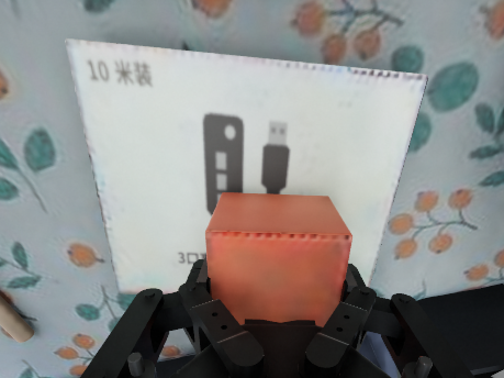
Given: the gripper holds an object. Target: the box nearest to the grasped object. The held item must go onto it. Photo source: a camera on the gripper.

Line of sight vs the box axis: 18°
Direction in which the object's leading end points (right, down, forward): [-0.03, -0.49, 0.87]

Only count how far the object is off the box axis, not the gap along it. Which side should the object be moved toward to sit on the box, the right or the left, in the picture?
left

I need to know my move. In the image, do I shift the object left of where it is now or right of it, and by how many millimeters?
Left of it, 19 mm

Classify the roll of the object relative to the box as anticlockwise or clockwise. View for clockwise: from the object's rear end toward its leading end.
Anticlockwise
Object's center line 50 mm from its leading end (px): (275, 275)

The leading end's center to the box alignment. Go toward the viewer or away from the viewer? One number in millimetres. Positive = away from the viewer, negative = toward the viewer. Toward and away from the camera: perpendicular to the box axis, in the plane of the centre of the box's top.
-27

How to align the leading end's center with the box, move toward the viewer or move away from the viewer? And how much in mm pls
Toward, 27 mm
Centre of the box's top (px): (248, 202)
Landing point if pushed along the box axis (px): (273, 238)
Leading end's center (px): (273, 239)
